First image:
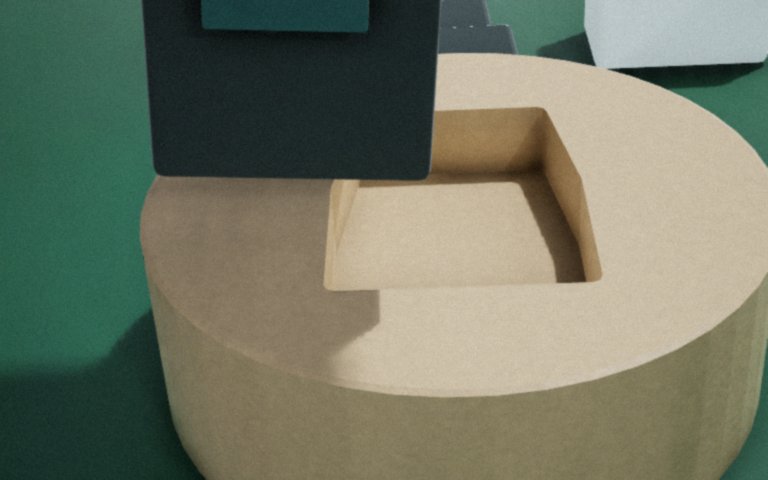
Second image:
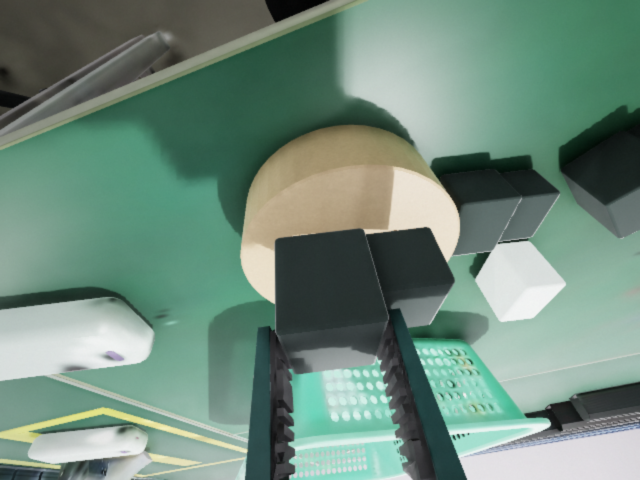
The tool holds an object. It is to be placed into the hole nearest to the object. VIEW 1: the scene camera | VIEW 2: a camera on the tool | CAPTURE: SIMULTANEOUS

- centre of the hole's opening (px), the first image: (456, 189)
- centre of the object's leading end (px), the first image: (297, 95)
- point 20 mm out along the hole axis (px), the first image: (454, 99)
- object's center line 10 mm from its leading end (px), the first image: (297, 45)
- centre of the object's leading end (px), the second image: (352, 261)
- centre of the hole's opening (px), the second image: (351, 260)
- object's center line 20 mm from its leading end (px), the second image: (361, 302)
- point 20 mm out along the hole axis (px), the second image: (357, 289)
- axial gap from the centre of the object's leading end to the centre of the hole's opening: 2.48 cm
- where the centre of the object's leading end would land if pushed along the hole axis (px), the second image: (343, 224)
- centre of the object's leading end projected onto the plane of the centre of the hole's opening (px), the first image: (307, 209)
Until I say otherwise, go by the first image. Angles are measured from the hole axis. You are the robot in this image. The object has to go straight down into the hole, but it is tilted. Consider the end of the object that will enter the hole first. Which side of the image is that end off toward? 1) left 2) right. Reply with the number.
1
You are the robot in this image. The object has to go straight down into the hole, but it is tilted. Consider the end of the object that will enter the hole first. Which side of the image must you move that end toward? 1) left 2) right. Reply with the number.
2
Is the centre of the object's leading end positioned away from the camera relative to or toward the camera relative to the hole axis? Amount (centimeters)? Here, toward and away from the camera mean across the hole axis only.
toward, 0.43 cm
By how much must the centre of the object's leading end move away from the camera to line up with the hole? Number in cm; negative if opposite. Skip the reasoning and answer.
0.43
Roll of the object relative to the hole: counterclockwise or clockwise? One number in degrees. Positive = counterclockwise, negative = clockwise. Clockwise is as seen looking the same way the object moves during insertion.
1.9
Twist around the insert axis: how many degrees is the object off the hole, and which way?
1.9°, counterclockwise
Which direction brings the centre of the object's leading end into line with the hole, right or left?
right
